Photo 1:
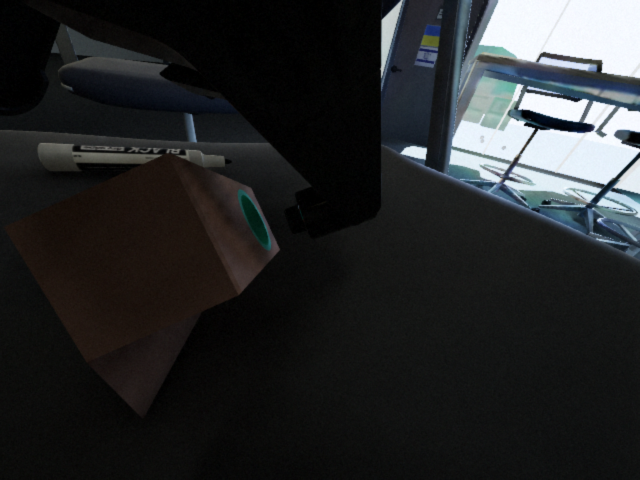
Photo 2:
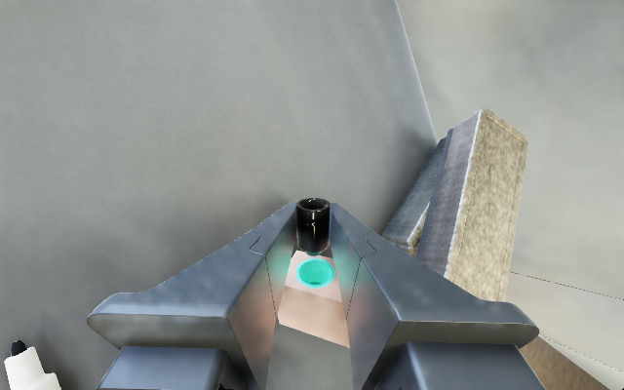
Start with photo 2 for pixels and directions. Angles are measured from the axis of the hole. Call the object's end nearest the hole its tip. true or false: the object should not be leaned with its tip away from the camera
false

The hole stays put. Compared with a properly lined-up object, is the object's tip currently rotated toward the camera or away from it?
The tip is rotated 4.3° toward the camera.

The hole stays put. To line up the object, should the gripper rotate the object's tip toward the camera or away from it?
Rotate the tip 4.3° away from the camera.

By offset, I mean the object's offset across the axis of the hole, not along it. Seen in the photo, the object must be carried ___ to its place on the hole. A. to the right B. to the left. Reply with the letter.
A

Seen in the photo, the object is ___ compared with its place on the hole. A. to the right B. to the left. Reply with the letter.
B

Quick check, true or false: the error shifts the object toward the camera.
False
